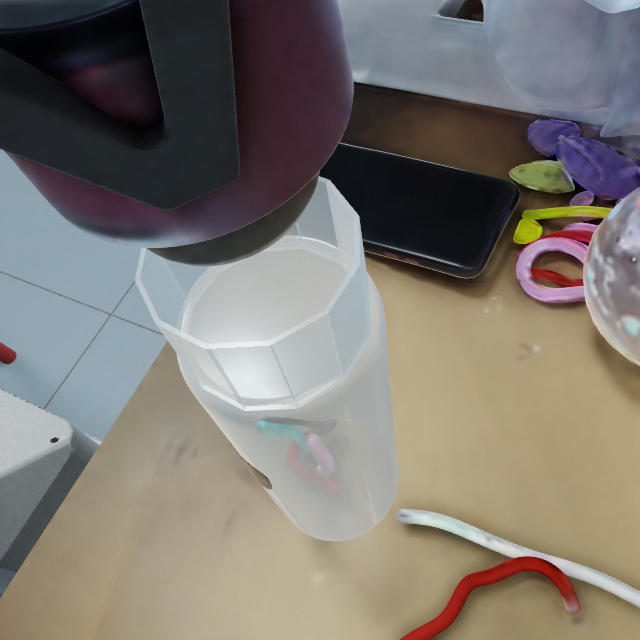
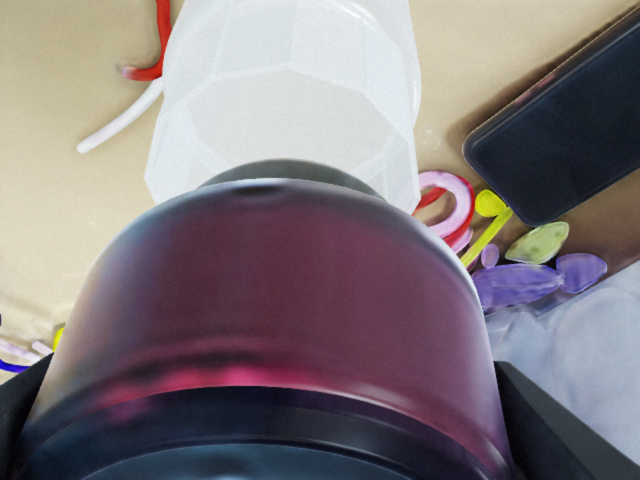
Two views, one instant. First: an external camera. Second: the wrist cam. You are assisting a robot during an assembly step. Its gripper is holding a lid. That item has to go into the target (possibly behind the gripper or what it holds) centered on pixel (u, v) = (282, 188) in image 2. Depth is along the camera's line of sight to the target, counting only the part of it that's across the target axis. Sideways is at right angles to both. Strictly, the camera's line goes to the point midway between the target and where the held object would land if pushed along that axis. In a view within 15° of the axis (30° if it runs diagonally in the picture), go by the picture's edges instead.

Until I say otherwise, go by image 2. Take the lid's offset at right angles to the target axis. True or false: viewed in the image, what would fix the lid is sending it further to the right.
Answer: False

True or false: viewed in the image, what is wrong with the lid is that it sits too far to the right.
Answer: True

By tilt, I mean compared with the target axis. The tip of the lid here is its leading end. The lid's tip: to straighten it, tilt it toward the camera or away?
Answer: Toward, by 4°.
